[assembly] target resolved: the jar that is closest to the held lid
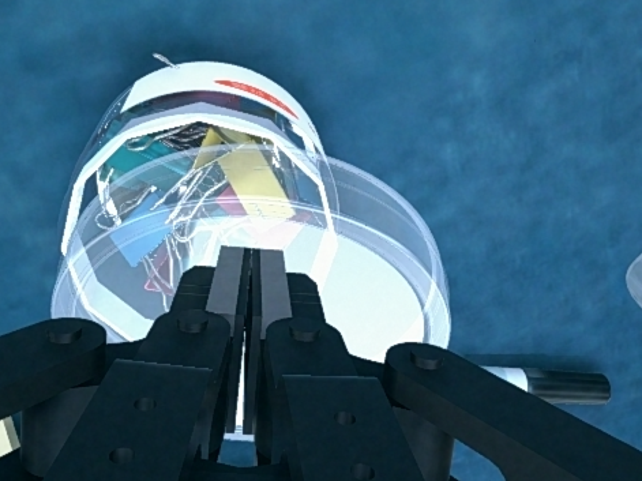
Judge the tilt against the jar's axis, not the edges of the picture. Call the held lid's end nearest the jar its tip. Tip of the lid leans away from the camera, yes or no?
No
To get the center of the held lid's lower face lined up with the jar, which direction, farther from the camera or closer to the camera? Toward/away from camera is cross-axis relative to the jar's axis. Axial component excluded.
Farther
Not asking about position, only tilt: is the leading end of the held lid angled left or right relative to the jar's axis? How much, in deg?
4° right
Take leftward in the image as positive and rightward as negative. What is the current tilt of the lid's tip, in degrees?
-4°
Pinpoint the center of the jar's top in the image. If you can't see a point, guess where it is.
(201, 247)
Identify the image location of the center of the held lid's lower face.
(254, 285)
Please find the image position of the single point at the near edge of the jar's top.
(201, 117)
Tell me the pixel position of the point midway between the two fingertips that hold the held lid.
(247, 302)
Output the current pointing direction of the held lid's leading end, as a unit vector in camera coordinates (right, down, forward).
[0.02, -0.64, 0.77]
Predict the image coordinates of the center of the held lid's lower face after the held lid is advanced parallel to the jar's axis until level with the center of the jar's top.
(250, 215)
